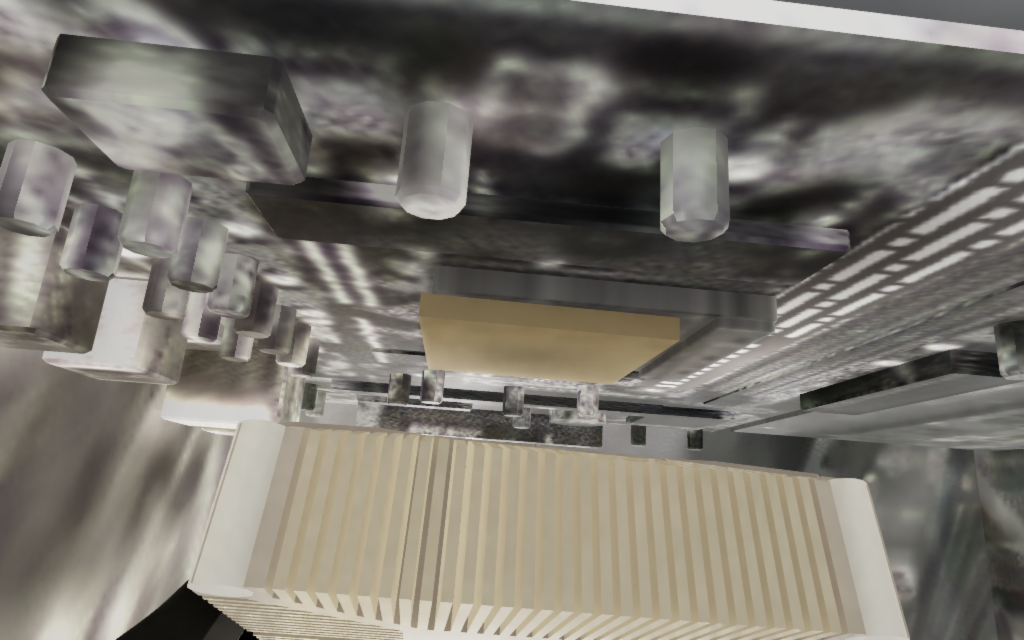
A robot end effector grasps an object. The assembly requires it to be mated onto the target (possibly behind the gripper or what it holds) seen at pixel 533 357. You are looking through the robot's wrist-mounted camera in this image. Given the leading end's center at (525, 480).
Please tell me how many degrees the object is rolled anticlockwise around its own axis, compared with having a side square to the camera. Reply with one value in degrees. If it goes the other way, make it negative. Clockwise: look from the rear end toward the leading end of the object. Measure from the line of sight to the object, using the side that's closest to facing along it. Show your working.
Across its leading end, its midline runs from (398, 468) to (648, 491)
Square to the camera, that would run from (400, 474) to (653, 485)
So it's rolled about 8° clockwise
Answer: -8

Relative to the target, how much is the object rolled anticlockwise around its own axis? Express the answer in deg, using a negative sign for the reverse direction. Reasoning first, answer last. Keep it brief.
Across its leading end, its midline runs from (398, 468) to (648, 491)
Matched to the target, that would run from (398, 469) to (649, 491)
So it's rolled about 1° clockwise
Answer: -1

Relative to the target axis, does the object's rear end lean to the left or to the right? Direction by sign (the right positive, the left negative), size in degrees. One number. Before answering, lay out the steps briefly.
Leading end at (525, 480)
20 mm back along its center line: (521, 607)
If it were straight, that would be at (518, 608)
The difference has a component of 2.7 px to the right
At about 6.41 px/mm, that's 2.7 / 6.41 = 0.4 mm
Its rear end leans asin(0.4 / 20) = 1° that way, so its leading end points to the left
Answer: 1

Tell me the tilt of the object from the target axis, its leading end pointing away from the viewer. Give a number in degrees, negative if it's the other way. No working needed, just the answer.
18
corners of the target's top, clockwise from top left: (417, 315), (682, 339), (613, 385), (425, 369)
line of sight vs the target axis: 77 deg
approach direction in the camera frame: [0.06, -0.96, 0.27]
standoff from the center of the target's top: 21.5 mm
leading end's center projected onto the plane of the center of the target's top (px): (533, 356)
